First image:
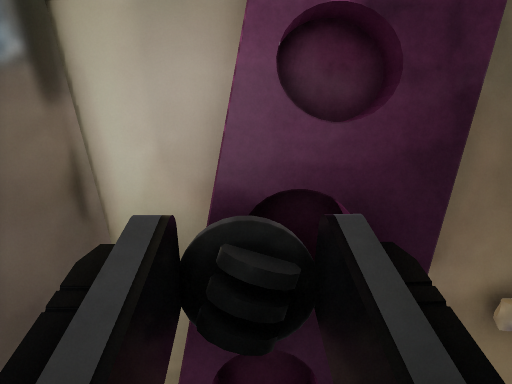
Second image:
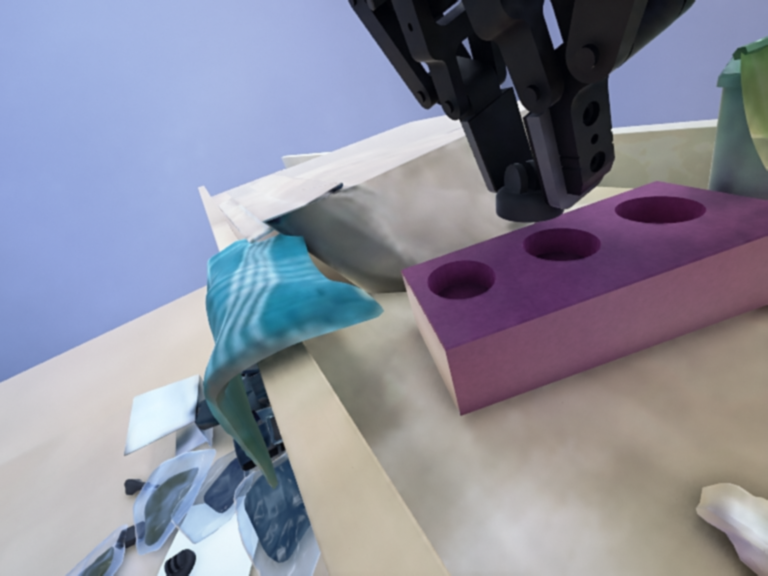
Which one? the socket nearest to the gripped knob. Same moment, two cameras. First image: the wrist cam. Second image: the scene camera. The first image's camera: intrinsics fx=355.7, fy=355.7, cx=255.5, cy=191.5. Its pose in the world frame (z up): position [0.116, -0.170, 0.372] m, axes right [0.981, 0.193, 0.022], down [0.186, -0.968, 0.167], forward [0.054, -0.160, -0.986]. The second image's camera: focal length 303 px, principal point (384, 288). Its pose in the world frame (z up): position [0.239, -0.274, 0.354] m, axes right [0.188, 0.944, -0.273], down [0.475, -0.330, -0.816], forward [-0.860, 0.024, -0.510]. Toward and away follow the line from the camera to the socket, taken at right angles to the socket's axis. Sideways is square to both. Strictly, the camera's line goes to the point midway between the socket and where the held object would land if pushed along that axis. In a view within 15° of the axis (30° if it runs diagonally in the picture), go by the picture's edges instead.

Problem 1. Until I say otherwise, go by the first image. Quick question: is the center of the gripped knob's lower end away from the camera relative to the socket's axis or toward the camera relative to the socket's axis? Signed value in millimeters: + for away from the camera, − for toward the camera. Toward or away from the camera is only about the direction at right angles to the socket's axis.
0.0

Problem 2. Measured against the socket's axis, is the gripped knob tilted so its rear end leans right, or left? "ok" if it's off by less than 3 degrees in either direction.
ok

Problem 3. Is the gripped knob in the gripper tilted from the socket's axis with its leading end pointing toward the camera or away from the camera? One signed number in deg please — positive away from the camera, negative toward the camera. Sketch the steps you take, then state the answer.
If it were straight, the gripped knob would be seen about 22° from end-on
It's seen about 17° from end-on
Its rear end leans 22 - 17 = 5° toward the camera, so its leading end points away from the camera
Answer: 5
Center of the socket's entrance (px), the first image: (299, 241)
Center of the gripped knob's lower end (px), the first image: (247, 272)
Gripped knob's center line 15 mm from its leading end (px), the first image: (248, 298)
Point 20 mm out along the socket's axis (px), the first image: (314, 272)
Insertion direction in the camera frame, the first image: [-0.02, -0.17, 0.99]
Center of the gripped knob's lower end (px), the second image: (528, 211)
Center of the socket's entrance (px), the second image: (559, 243)
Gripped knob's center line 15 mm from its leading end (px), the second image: (530, 175)
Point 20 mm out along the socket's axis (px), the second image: (560, 197)
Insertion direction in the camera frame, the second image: [0.27, 0.82, 0.51]
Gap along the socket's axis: 12.6 mm
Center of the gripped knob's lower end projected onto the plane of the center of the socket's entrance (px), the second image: (529, 237)
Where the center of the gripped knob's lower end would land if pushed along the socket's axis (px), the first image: (247, 253)

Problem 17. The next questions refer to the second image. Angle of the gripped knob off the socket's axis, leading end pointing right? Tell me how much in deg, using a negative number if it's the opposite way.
-4

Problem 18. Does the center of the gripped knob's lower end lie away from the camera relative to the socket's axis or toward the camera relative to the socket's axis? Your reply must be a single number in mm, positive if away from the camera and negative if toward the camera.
7.2

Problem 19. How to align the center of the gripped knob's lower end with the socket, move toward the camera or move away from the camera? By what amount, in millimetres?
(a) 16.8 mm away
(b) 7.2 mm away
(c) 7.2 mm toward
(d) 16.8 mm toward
c

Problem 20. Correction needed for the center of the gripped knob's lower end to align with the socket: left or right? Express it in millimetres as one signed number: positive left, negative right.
-11.7
